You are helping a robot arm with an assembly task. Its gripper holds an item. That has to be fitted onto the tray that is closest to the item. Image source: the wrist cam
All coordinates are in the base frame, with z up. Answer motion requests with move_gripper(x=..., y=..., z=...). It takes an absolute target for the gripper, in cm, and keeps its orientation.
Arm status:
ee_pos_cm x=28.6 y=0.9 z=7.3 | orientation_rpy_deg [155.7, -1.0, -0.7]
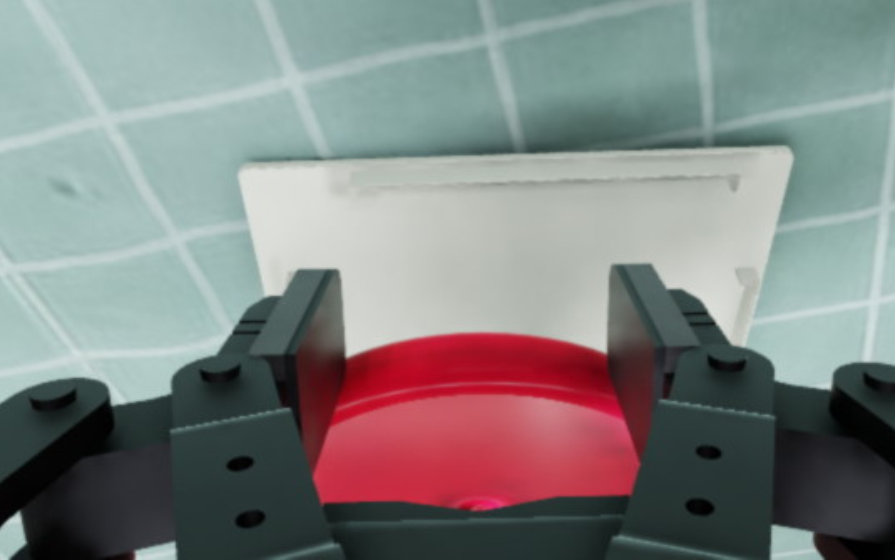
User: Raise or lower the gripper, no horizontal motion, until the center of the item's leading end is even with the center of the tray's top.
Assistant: move_gripper(x=28.6, y=0.9, z=0.9)
